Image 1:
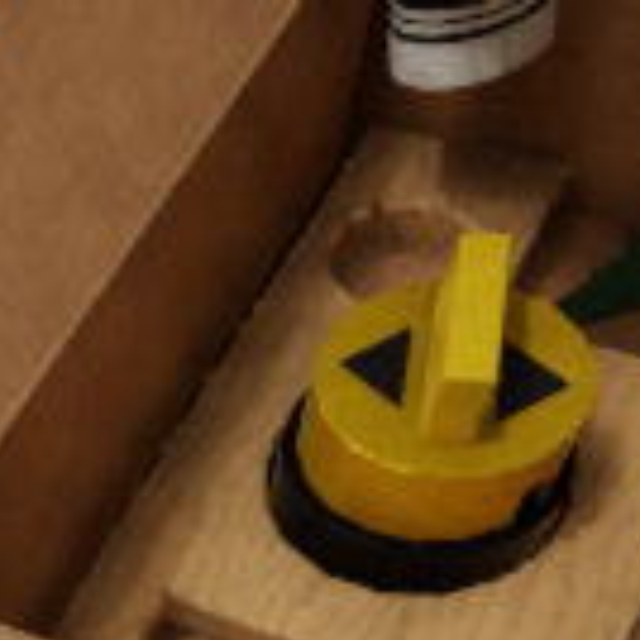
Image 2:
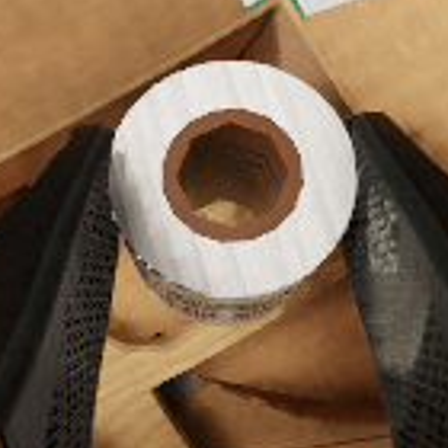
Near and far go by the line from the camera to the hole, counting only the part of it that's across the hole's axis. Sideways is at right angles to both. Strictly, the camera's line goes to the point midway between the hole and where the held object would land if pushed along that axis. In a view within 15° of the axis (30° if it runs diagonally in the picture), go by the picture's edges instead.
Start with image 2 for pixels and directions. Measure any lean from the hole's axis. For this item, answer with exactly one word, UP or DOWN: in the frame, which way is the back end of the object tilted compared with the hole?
UP

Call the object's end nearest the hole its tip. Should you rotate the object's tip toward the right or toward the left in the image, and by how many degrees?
Toward the left, 3.5°

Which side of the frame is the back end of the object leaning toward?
Left

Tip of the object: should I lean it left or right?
Left.

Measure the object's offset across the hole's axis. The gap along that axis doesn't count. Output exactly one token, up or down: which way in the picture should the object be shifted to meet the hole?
down

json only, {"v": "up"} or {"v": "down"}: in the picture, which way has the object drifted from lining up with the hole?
{"v": "up"}

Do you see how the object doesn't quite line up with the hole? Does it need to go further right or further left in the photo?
It needs to go further left.

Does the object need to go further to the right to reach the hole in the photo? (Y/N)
N
